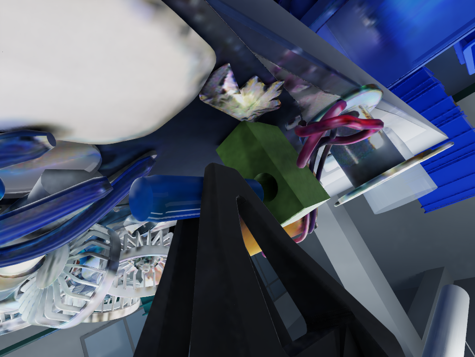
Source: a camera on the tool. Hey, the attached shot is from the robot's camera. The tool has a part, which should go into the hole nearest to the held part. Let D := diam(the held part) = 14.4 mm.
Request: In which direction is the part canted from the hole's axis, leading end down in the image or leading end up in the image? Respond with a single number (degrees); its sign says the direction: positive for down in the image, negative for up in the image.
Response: 5
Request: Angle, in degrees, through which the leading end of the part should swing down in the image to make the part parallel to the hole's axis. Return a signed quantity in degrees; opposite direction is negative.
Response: -5
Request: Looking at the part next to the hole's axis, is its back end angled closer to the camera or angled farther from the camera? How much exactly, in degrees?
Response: 0 degrees
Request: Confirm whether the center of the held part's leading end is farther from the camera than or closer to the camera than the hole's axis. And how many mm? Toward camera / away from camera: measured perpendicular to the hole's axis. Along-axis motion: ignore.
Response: 0 mm
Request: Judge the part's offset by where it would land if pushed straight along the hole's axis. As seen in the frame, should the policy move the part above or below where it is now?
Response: Above
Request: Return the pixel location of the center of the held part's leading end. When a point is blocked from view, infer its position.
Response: (252, 194)
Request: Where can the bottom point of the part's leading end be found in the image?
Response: (254, 209)
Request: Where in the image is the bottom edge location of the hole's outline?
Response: (267, 202)
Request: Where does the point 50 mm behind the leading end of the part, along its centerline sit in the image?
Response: (159, 198)
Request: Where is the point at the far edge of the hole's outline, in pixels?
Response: (252, 189)
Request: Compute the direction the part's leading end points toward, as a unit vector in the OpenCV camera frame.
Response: [0.62, 0.02, 0.79]
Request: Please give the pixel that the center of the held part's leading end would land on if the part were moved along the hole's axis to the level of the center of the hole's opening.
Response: (266, 191)
